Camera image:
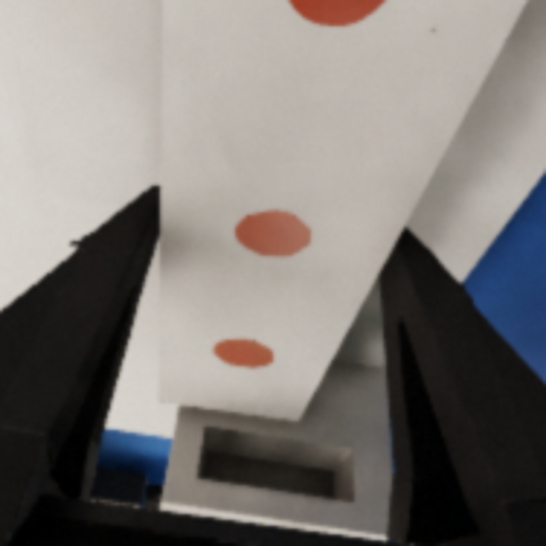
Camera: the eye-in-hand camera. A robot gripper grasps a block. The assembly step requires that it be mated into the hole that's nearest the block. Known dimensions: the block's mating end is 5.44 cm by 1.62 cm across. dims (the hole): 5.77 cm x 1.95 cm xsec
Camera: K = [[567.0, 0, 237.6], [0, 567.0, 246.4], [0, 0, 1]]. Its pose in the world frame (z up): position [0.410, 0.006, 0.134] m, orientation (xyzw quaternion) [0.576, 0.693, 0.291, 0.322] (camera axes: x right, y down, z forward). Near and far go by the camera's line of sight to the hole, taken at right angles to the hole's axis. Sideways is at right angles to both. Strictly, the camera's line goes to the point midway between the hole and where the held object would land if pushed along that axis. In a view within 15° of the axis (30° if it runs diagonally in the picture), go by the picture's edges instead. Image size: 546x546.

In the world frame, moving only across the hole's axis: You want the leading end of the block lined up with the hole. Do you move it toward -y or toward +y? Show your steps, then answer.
Move to the right ≈ 26.7 mm, along [0.00, 0.96, 0.28]
Move further from the camera ≈ -16.7 mm, along [0.00, 0.28, -0.96]
y: 26.7 × 0.96 + -16.7 × 0.28 = 21.0 mm
So: +y
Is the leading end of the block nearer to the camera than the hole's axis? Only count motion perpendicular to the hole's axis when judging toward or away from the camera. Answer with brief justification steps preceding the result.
Leading end at [230, 392], hole at [277, 463]
Gap along the axis ≈ 2.8 mm
Pushed straight in, it lands at [229, 395]
Its miss has a component of 41.8 px further from the camera
Scale that way ≈ 2.51 px/mm
Offset = 41.8 / 2.51 = 16.7 mm
So: no
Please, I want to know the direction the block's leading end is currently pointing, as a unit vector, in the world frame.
[1.00, 0.01, -0.01]
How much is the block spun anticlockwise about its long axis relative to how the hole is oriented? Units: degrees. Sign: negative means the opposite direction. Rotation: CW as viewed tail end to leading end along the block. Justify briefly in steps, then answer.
Across its leading end, its midline runs from [161, 382] to [299, 401]
Matched to the hole, that would run from [162, 381] to [299, 402]
So it's rolled about 1° anticlockwise
So: 1
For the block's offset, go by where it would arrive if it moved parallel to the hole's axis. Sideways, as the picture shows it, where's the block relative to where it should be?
Too far left
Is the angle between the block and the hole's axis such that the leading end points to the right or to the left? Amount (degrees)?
right, 1°
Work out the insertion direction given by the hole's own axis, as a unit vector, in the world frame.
[1.00, 0.00, 0.00]
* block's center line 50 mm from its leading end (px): [246, 329]
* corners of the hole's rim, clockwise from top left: [204, 425], [353, 449], [354, 502], [196, 478]
